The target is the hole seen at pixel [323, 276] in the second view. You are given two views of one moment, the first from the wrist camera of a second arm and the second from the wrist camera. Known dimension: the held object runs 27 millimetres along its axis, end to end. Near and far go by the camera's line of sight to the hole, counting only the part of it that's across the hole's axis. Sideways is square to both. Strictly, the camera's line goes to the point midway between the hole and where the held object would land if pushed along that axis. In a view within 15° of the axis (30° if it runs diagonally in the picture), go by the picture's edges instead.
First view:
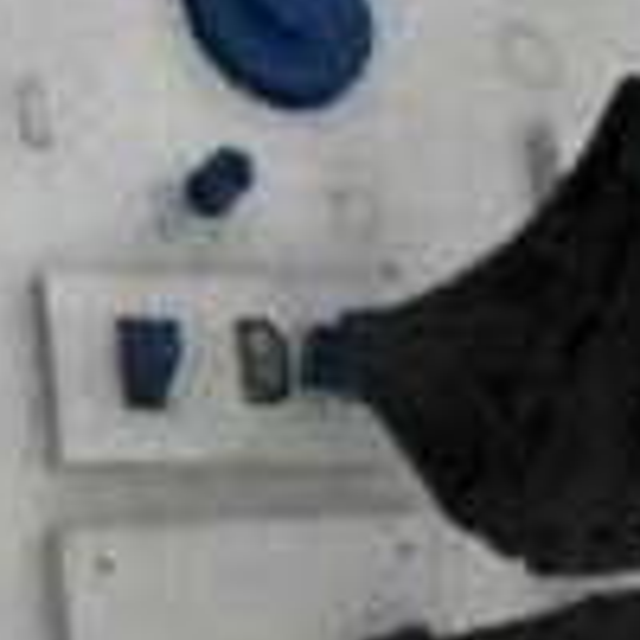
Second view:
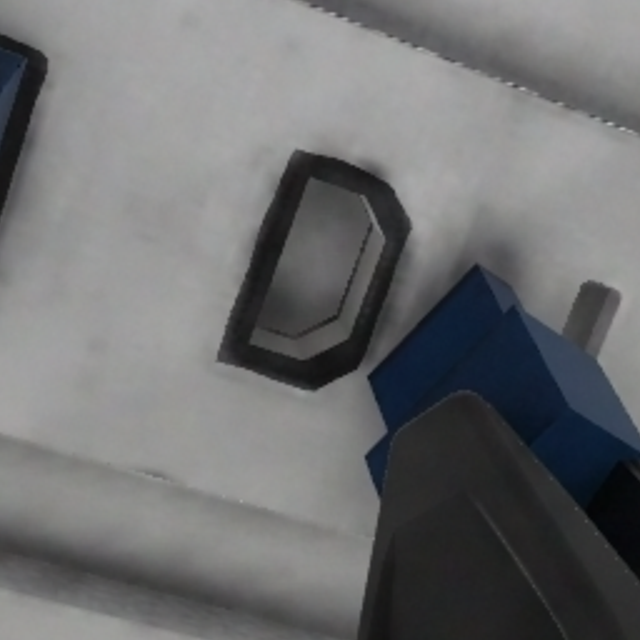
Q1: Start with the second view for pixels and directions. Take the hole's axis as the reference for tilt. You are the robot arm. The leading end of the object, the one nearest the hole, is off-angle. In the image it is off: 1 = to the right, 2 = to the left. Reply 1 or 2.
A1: 2
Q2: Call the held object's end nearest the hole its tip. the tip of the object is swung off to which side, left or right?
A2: left
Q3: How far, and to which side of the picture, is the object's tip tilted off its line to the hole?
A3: 5° to the left
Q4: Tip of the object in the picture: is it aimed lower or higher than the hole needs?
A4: higher
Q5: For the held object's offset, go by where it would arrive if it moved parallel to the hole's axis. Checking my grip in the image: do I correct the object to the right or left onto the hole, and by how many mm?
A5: Left, 12.0 mm
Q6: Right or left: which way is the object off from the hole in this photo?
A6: It's off to the right.
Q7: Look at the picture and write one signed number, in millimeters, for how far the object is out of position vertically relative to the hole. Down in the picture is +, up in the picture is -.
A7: +6.1 mm
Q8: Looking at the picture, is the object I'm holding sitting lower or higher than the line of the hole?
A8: lower
